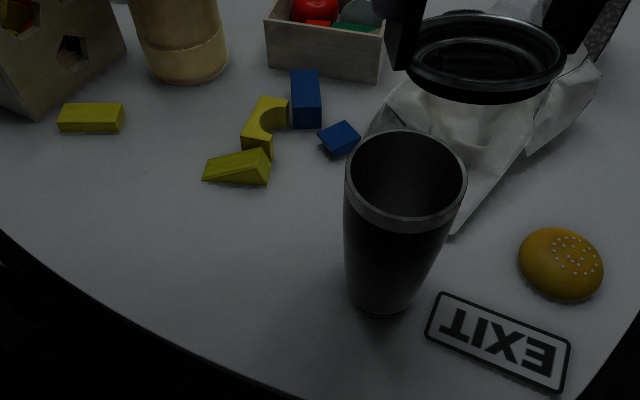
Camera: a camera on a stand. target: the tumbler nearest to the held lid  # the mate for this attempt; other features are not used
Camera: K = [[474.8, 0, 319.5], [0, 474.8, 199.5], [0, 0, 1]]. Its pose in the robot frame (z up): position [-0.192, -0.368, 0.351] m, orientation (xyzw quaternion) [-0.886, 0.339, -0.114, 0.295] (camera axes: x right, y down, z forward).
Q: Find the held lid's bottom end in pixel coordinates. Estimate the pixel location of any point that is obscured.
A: (475,69)
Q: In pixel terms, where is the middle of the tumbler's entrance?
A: (406,171)
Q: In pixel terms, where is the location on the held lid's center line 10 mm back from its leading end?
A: (479,48)
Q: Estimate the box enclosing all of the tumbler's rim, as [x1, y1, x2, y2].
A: [350, 131, 462, 217]
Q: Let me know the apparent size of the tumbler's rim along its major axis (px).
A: 113
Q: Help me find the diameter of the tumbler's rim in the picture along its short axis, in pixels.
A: 84
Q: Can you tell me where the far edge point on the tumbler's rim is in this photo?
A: (417,133)
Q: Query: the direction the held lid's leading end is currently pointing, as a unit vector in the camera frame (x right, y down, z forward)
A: [0.04, 0.74, 0.67]
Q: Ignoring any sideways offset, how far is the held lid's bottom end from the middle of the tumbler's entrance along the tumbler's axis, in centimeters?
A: 7.46 cm
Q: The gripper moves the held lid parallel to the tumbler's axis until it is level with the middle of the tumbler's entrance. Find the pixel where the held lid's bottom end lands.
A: (441,174)
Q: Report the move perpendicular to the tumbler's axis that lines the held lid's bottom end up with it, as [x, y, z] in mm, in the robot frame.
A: [-13.3, 15.5, 0.0]
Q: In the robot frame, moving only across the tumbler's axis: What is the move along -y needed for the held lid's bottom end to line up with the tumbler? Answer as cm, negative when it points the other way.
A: -1.55
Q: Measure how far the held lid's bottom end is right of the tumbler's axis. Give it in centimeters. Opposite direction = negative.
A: +2.00
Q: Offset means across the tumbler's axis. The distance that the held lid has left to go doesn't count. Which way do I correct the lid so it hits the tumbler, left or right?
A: left
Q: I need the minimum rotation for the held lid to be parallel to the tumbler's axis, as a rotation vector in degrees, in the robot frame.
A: [9, -6, 0]
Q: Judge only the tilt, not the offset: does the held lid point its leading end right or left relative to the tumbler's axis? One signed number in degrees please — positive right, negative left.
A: +5.5
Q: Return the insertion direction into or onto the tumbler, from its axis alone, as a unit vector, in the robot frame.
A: [0.00, 0.00, -1.00]
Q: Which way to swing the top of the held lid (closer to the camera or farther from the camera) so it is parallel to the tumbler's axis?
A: Closer
